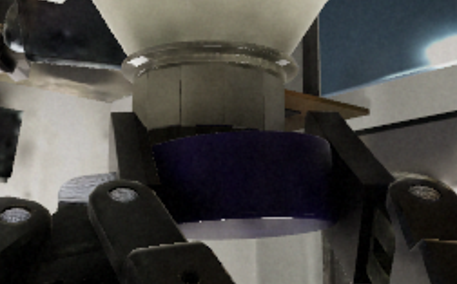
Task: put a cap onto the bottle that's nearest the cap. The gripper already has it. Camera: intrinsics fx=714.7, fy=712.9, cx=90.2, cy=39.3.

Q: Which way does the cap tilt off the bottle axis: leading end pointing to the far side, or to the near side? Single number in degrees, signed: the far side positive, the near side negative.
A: 1
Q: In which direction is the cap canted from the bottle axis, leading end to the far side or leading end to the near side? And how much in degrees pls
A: far side, 1 degree
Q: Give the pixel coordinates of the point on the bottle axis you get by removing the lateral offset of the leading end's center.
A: [207, 155]
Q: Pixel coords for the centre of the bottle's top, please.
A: [207, 141]
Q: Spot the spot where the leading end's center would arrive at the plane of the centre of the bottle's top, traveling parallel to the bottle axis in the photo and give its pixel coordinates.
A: [232, 136]
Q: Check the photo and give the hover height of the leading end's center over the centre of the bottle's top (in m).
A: 0.0032 m
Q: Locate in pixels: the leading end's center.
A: [232, 151]
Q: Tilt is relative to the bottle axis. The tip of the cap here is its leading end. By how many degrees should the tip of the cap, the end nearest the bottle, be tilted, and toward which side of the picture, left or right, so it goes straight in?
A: 5° to the right
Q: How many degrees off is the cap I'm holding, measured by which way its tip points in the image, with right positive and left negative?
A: -5°
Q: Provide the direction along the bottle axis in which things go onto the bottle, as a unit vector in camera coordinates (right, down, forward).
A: [0.07, -0.94, 0.33]
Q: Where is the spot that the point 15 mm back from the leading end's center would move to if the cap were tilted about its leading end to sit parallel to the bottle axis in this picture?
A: [232, 221]
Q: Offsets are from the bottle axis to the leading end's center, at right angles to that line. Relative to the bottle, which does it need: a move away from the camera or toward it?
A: away
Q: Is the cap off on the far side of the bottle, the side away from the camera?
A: No
